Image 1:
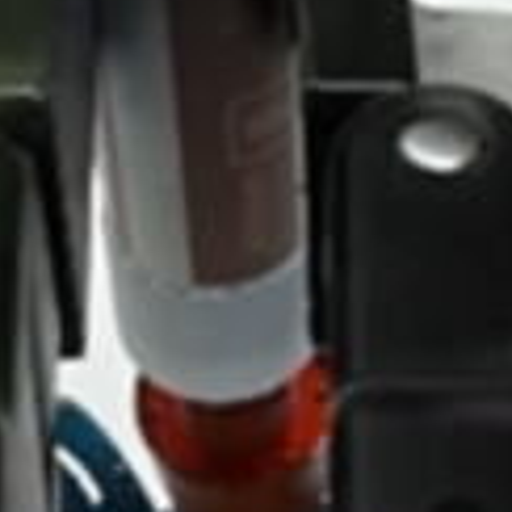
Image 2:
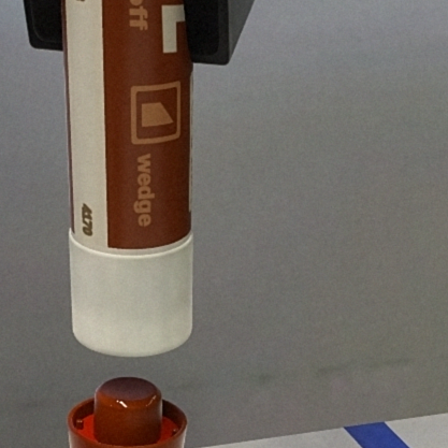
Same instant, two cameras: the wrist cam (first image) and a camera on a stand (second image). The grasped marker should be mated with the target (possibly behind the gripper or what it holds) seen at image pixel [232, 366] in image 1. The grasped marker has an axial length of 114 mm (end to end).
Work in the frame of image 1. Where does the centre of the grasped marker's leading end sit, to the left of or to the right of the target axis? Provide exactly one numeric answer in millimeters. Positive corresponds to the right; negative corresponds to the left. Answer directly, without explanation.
-0.4
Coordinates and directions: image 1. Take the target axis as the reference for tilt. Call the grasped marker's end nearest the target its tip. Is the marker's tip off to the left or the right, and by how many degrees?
The left, 2°
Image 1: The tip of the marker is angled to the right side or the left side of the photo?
It is angled to the left side.
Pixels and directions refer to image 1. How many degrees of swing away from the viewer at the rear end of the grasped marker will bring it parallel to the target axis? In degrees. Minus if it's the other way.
-4
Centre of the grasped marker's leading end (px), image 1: x=220, y=311
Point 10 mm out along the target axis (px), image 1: x=225, y=312
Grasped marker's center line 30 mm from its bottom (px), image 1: x=203, y=100
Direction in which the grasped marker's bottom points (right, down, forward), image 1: [0.04, 0.57, 0.82]
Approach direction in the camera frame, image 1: [0.05, 0.51, 0.86]
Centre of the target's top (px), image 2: x=128, y=388
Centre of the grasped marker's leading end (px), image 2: x=132, y=329
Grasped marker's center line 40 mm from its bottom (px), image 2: x=129, y=73
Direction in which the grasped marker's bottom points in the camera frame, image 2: [-0.07, 0.87, 0.49]
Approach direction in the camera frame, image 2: [-0.10, 0.90, 0.43]
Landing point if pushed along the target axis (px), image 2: x=131, y=388
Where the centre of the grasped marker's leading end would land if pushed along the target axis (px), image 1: x=228, y=367
